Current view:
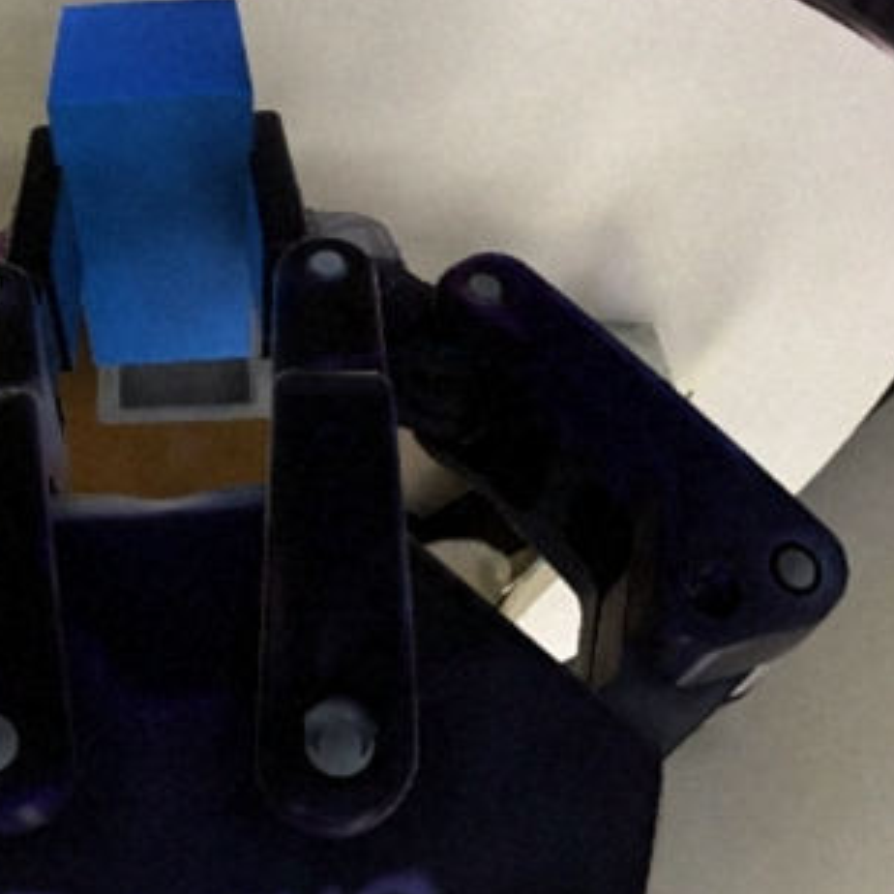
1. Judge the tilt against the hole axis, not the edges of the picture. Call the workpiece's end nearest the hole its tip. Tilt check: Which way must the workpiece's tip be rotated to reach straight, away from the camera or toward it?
The tip must be rotated 15.7° away from the camera.

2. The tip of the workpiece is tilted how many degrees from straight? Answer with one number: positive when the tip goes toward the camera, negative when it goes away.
+15.7°

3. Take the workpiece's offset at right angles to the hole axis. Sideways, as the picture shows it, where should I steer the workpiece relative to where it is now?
Further right

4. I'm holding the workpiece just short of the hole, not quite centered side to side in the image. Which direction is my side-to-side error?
Leftward.

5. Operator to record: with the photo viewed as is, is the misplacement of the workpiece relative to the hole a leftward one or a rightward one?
Leftward
